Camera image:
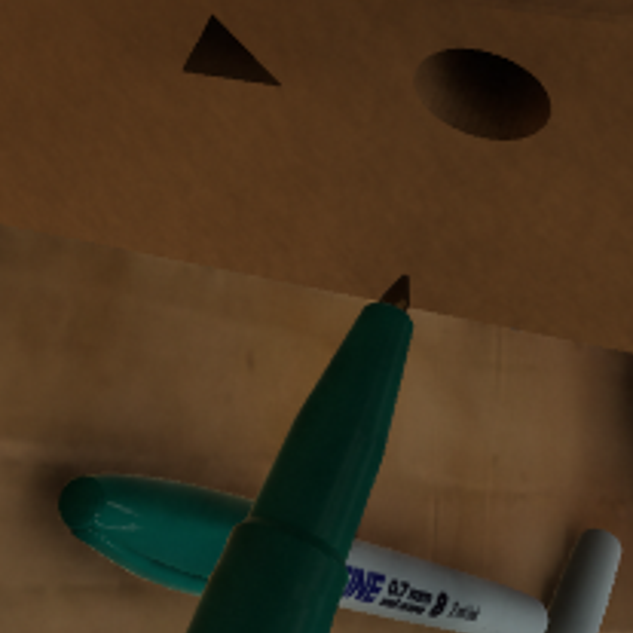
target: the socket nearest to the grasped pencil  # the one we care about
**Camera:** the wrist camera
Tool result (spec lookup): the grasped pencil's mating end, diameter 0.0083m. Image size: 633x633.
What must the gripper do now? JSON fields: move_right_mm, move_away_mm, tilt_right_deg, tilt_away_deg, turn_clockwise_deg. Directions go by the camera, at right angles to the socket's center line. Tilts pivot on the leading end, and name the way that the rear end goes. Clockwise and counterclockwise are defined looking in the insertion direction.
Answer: {"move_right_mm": 0.4, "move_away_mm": -2.1, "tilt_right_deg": 1, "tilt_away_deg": -6, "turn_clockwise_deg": 0}
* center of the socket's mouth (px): (481, 95)
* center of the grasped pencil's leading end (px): (405, 276)
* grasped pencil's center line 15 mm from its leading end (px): (327, 465)
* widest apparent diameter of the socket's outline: 142 px
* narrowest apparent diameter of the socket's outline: 84 px
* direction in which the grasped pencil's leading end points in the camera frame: [0.43, -0.82, 0.38]
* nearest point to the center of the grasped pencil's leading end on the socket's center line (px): (417, 263)
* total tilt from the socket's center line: 7°
